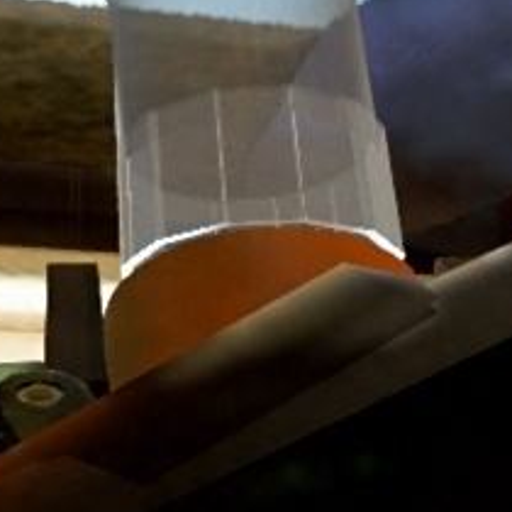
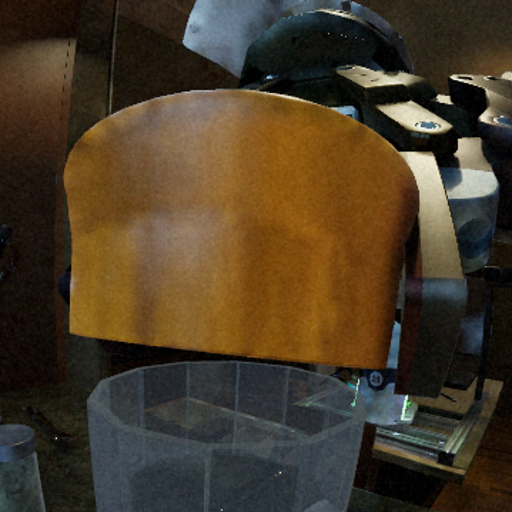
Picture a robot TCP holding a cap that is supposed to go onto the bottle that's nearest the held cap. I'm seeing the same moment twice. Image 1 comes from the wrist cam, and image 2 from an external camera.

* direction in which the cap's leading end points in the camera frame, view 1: [0.00, -0.78, 0.63]
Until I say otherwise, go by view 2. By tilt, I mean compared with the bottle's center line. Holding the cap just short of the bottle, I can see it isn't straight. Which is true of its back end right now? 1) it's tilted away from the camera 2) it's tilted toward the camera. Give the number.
1
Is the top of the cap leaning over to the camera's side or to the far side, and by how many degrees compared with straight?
To the far side, 9 degrees.
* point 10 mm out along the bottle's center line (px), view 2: x=230, y=321
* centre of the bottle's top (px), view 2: x=228, y=389
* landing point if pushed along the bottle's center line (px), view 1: x=256, y=274
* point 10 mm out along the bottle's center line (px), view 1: x=265, y=341
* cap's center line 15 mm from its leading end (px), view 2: x=236, y=250
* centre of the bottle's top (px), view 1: x=259, y=274
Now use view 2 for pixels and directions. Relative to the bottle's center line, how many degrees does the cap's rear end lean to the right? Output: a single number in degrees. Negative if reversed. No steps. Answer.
5
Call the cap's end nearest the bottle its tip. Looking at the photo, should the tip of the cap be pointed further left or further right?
It should be pointed further right.
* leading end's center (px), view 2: x=227, y=352
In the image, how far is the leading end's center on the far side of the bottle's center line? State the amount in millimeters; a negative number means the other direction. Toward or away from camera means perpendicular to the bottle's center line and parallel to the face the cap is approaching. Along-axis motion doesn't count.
0
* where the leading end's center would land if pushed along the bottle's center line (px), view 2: x=226, y=389
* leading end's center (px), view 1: x=260, y=311
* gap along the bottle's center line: 6 mm
